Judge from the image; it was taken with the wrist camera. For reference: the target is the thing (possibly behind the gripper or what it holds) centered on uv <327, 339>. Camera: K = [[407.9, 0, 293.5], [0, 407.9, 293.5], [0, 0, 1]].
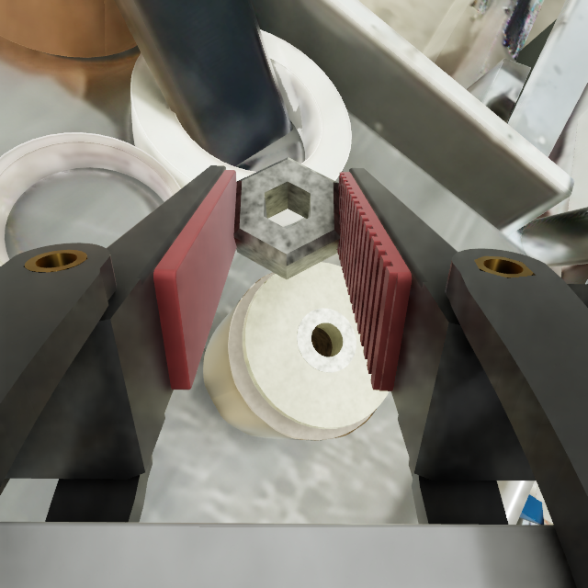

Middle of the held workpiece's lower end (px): (287, 229)
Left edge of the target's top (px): (244, 333)
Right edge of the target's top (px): (399, 345)
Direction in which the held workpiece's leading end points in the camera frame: [-0.01, 0.31, 0.95]
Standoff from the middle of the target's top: 36.3 mm
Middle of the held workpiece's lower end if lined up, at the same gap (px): (375, 317)
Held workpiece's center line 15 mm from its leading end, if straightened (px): (305, 206)

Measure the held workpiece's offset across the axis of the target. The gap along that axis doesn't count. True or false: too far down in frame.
False

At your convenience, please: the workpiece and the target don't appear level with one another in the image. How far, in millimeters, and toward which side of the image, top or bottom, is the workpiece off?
Toward the top, 25.8 mm

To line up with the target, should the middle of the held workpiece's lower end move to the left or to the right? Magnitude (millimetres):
Right, 30.0 mm

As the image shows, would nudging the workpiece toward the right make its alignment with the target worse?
No

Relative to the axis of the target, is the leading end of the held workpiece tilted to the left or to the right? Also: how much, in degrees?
Right, 20°
